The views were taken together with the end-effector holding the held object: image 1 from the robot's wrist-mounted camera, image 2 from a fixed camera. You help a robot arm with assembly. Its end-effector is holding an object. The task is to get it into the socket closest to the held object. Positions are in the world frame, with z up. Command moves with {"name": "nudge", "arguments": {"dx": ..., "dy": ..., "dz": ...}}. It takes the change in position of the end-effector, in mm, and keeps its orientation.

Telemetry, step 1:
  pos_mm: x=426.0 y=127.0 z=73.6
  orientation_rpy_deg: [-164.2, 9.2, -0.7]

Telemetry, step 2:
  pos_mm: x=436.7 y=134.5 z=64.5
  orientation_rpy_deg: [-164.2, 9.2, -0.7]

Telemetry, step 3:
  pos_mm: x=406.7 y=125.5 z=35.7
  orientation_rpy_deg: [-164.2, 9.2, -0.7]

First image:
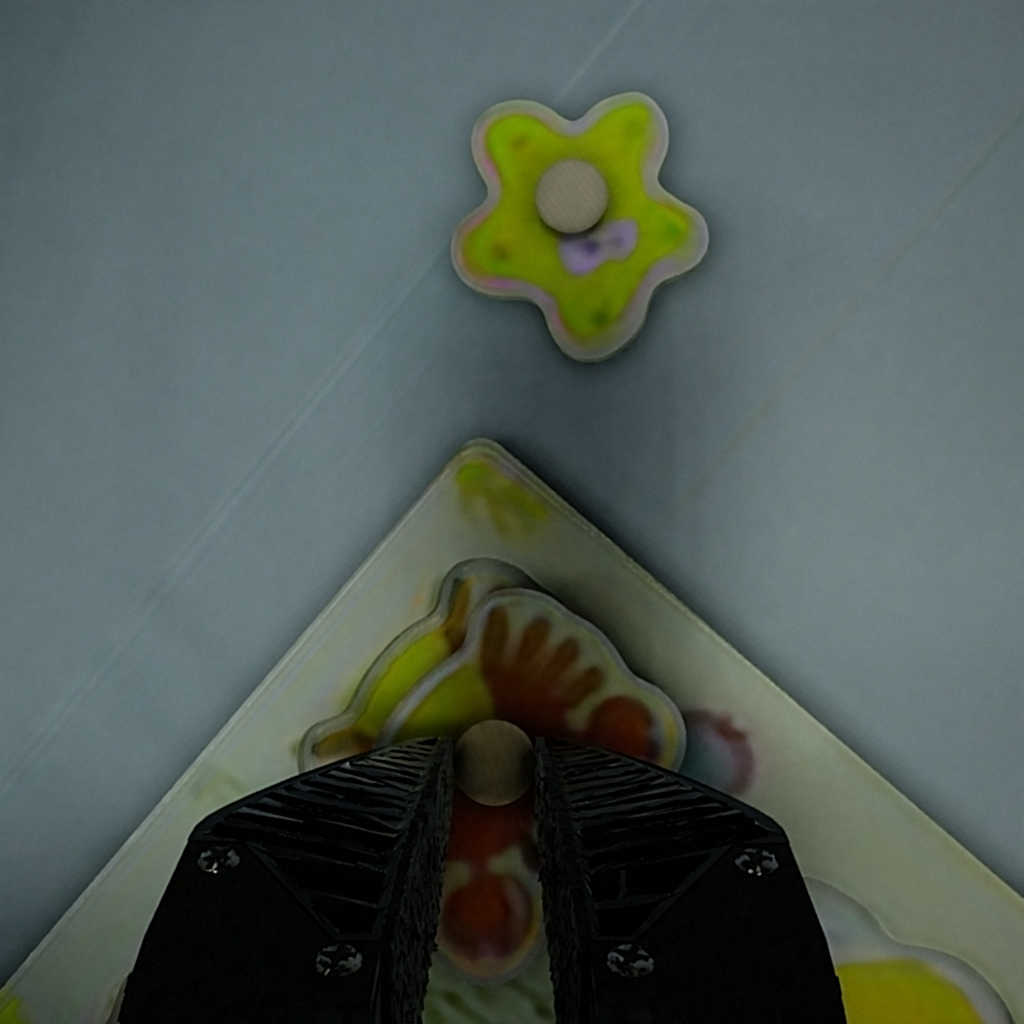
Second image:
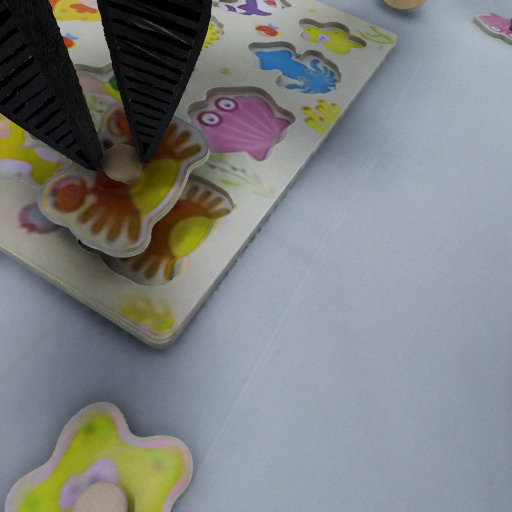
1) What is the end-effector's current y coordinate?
125.5 mm

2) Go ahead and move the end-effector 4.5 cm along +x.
{"name": "nudge", "arguments": {"dx": 45.0, "dy": 0.0, "dz": 0.0}}
